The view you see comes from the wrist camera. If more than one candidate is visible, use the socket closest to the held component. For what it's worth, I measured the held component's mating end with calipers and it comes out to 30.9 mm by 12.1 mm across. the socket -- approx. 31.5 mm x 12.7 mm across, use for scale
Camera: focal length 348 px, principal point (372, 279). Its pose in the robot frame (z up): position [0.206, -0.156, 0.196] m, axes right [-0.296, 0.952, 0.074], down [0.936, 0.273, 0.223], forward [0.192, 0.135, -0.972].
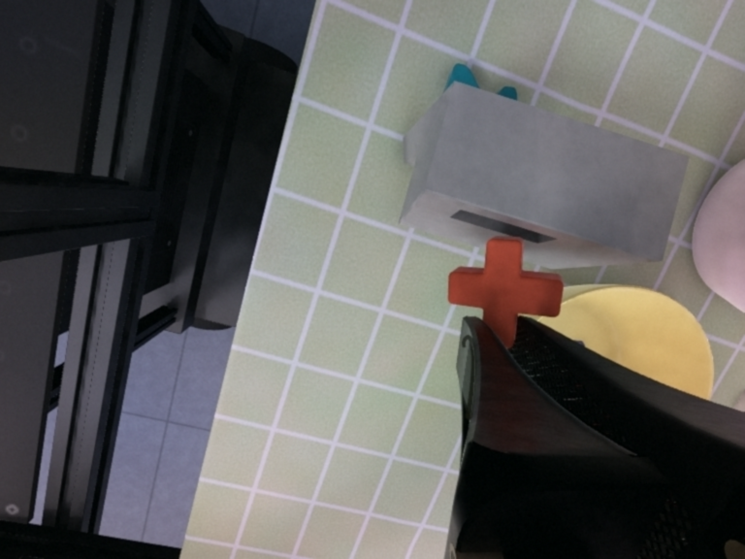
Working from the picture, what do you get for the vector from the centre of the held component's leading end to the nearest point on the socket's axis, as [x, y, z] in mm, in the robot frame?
[1.1, 0.1, -5.0]
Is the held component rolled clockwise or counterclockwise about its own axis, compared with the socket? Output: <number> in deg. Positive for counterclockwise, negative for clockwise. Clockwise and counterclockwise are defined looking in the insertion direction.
28
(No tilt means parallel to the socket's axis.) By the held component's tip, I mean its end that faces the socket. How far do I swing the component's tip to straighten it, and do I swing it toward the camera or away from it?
18°, away from the camera
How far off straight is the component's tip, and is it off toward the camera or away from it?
18°, toward the camera
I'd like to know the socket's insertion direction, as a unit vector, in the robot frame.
[-0.98, 0.00, -0.22]
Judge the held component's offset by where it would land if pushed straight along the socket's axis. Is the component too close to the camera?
Yes.
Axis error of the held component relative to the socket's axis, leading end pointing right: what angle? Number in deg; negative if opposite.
-11
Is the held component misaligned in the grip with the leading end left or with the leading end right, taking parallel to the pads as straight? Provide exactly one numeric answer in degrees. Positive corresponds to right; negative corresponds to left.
-1
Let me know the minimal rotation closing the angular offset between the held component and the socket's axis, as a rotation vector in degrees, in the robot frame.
[4, -11, -17]
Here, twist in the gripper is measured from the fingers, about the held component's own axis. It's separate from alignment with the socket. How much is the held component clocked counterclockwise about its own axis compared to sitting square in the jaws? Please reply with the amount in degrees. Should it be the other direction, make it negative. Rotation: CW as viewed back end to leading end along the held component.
27
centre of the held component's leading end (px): (506, 237)
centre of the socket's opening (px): (501, 227)
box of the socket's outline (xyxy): [449, 209, 559, 243]
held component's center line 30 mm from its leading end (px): (499, 331)
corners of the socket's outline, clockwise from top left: (449, 217), (460, 209), (559, 238), (536, 243)
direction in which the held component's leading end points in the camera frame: [-0.01, -0.98, -0.21]
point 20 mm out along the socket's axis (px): (484, 287)
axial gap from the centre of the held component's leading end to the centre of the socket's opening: 3.9 mm
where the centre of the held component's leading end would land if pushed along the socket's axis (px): (509, 225)
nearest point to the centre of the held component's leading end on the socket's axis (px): (498, 239)
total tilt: 21°
